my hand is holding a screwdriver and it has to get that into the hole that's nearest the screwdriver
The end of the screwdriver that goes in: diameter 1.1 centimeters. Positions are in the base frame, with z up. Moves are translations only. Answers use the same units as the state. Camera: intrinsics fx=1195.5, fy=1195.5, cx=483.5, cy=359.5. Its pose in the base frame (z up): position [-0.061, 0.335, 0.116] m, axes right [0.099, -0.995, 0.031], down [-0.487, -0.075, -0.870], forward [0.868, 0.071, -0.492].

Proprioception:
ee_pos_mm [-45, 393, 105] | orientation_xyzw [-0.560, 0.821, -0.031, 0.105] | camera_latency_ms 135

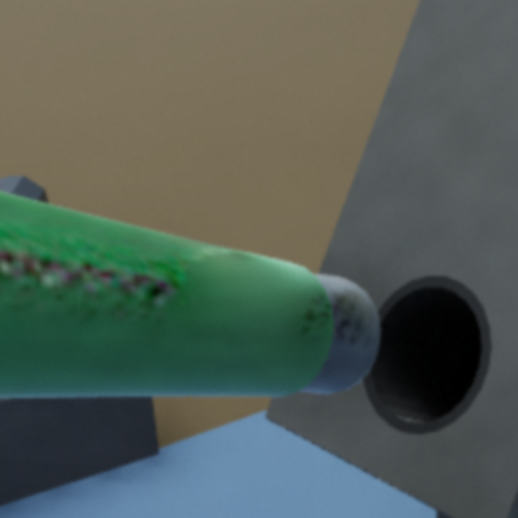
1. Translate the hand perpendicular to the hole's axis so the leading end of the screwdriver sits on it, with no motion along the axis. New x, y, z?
[-45, 393, 105]
